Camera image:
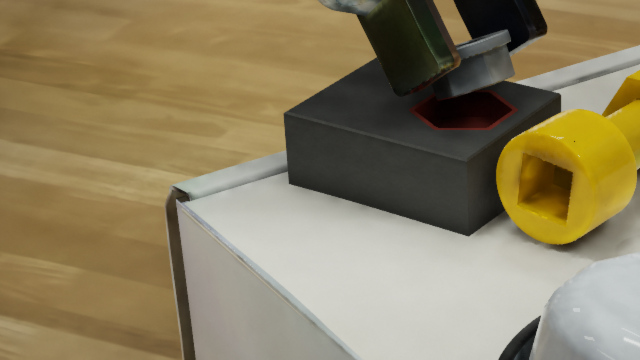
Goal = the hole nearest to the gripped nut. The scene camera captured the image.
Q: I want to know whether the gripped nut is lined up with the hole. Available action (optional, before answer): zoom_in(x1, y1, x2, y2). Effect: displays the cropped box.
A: zoom_in(390, 0, 590, 200)
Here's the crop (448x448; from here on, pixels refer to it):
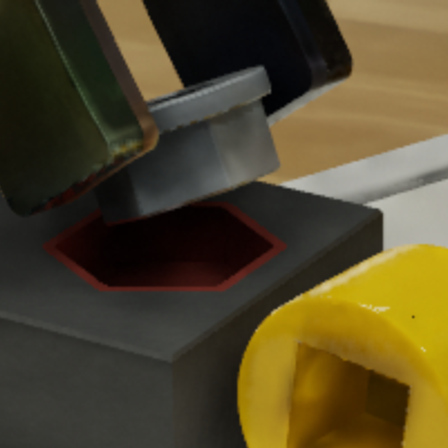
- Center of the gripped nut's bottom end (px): [193, 198]
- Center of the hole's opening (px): [163, 246]
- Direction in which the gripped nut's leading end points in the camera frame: [0.32, 0.94, 0.07]
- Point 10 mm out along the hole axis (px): [161, 166]
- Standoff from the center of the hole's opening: 6.3 mm
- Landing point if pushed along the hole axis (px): [194, 248]
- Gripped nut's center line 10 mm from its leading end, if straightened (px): [191, 117]

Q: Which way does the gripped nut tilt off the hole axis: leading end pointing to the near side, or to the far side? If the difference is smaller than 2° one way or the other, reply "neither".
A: Near side

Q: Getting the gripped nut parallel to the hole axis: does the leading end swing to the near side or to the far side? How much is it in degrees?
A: Far side, 21.1°

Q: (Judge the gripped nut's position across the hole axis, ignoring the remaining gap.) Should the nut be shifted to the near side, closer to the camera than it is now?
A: No

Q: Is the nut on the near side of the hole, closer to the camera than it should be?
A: Yes
